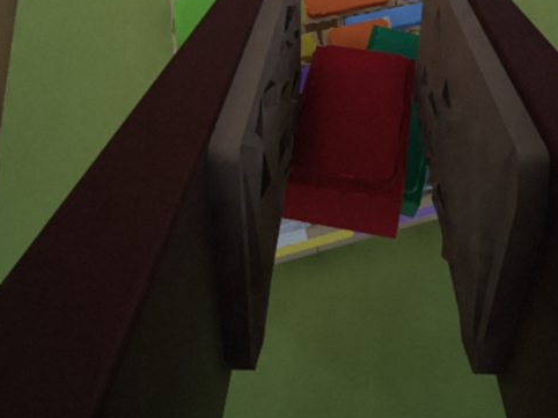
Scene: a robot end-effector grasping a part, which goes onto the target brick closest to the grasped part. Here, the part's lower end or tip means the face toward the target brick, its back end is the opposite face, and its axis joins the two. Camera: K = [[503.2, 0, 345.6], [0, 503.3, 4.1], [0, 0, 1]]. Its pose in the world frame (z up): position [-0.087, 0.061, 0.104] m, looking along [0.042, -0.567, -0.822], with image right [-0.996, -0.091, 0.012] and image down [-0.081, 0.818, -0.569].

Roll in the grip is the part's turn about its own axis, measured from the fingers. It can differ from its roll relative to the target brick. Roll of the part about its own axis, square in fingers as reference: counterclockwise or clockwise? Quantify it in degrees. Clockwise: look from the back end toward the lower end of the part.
clockwise, 9°
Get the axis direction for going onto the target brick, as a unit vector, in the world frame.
[0.00, 0.00, -1.00]
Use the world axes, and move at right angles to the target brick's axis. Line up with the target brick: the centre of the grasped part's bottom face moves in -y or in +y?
-y
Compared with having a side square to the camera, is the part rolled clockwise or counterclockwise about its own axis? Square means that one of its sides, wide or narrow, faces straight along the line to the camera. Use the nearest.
clockwise
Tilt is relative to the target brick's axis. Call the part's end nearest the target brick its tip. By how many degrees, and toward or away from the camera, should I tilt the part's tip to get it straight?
14 degrees, away from the camera.
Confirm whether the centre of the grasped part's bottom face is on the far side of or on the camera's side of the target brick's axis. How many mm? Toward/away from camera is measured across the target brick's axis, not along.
camera's side, 13 mm
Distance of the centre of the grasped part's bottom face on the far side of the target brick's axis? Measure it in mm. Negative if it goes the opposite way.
-13
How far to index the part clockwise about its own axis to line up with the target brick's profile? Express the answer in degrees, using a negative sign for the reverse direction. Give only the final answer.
6
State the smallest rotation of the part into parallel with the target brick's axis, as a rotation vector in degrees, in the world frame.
[-14, -1, 0]
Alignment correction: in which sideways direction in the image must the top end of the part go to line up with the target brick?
Right
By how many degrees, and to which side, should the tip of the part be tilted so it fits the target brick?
3° to the left
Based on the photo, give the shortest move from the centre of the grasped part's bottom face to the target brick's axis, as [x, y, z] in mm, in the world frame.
[-6.9, -12.9, 0.0]
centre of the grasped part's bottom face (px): (351, 151)
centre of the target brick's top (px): (395, 100)
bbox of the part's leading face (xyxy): [279, 84, 410, 239]
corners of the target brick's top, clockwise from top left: (377, 23), (447, 40), (417, 194), (334, 170)
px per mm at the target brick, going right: 5.6
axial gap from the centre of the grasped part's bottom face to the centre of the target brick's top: 9 mm
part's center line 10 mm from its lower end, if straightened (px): (353, 127)
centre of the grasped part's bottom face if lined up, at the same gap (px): (400, 79)
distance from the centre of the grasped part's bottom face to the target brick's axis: 15 mm
